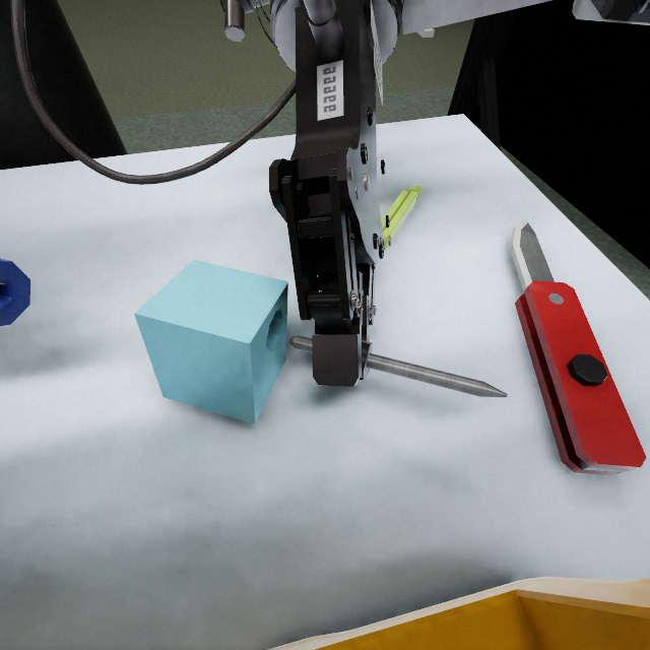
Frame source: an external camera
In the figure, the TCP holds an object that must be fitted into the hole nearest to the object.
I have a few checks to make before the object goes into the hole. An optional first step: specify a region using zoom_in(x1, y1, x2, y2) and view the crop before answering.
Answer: zoom_in(220, 200, 400, 380)
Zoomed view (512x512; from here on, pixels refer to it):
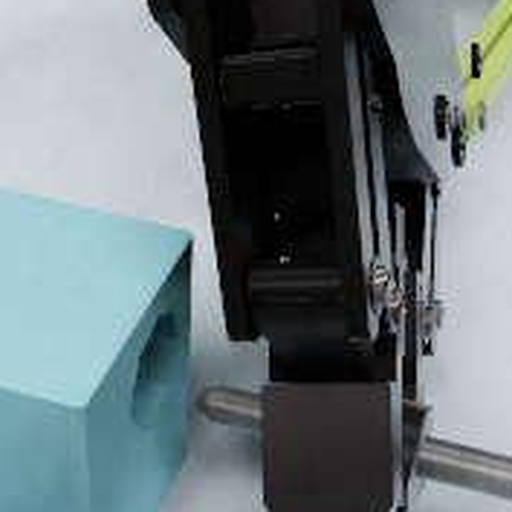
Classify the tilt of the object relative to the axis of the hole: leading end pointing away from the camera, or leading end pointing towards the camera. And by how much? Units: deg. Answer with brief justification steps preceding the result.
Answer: If it were straight, the object would be seen about 77° from end-on
It's seen about 70° from end-on
Its rear end leans 77 - 70 = 7° towards the camera, so its leading end points away from the camera
Answer: Away, 7°
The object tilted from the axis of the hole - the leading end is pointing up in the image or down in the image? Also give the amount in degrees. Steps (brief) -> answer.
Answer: Leading end at (200, 399)
30 mm back along its center line: (387, 447)
If it were straight, that would be at (390, 448)
The difference has a component of 0.4 px up in the image
At about 6.78 px/mm, that's 0.4 / 6.78 = 0.1 mm
Its rear end leans asin(0.1 / 30) = 0° that way
Answer: 0°
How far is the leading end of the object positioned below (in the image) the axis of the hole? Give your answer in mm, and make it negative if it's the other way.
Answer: 2.1
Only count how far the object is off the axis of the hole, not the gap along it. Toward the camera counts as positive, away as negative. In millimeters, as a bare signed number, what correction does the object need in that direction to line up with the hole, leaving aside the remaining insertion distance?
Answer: 12.0
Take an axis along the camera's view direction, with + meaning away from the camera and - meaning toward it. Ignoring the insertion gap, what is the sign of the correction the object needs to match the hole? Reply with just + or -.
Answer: -
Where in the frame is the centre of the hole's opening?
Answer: (155, 373)
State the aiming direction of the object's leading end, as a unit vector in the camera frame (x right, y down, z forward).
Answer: [-0.94, -0.22, 0.27]
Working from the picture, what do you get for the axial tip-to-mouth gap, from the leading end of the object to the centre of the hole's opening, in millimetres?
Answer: 4.6 mm
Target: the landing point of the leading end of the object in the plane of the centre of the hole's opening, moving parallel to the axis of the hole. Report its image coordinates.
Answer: (171, 392)
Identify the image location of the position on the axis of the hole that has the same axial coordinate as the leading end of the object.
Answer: (185, 381)
